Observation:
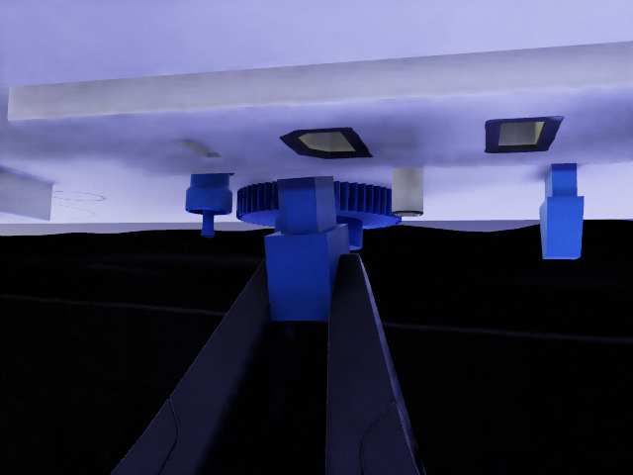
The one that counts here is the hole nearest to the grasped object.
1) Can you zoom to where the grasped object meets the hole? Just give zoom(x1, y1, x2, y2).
zoom(120, 80, 410, 370)
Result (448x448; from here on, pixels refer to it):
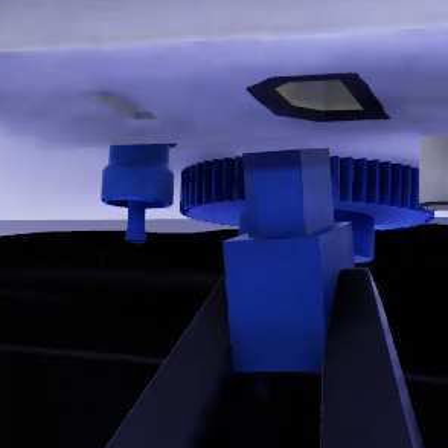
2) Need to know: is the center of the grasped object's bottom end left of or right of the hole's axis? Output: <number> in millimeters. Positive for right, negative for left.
-4.0
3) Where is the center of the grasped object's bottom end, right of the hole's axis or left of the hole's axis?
left
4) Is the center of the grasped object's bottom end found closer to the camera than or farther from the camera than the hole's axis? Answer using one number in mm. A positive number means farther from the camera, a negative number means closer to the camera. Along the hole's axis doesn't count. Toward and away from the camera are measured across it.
0.0
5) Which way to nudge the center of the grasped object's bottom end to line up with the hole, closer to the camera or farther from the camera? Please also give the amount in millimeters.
0.0 mm
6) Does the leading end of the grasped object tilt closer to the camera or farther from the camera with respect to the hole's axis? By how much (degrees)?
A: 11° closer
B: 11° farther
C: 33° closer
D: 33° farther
A
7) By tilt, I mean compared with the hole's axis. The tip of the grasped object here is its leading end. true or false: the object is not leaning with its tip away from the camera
true
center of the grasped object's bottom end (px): x=285, y=150
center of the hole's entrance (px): x=318, y=100
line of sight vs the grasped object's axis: 90°
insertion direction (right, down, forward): [0.03, -0.99, 0.10]
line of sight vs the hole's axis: 76°
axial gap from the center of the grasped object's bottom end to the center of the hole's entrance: 6.7 mm
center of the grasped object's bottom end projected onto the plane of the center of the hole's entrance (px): x=287, y=99
